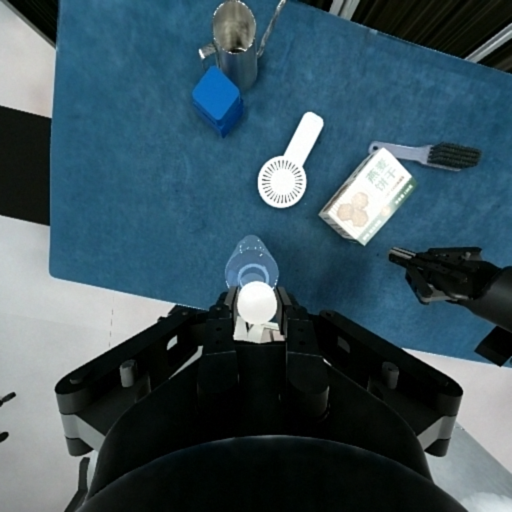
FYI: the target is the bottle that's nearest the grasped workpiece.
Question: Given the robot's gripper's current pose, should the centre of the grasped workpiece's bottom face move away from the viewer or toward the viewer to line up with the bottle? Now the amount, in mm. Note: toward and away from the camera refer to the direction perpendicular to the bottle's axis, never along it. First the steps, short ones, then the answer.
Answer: Leading end at (256, 299), bottle at (253, 279)
Gap along the axis ≈ 27.4 mm
Pushed straight on, it lands at (255, 288)
Its miss has a component of 8.8 px away from the viewer
Scale that way ≈ 0.96 px/mm
Offset = 8.8 / 0.96 = 9.2 mm
Answer: Toward, 9.2 mm
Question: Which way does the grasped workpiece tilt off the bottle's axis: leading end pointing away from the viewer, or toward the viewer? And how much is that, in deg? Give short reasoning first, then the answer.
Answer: If it were straight, the grasped workpiece would be seen about 24° from end-on
It's seen about 19° from end-on
Its rear end leans 24 - 19 = 5° toward the viewer, so its leading end points away from the viewer
Answer: Away, 5°
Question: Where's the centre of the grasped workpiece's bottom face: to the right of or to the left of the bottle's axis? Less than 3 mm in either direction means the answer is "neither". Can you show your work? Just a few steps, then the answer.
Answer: Leading end at (256, 299), bottle at (253, 279)
Gap along the axis ≈ 27.4 mm
Pushed straight on, it lands at (255, 288)
Its miss has a component of 1.8 px to the right
Scale that way ≈ 1.0 px/mm
Offset = 1.8 / 1.0 = 1.8 mm
Answer: neither
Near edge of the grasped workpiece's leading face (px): (255, 281)
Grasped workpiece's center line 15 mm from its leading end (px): (257, 306)
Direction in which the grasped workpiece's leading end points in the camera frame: [-0.02, -0.09, 1.00]
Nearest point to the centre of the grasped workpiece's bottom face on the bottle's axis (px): (253, 289)
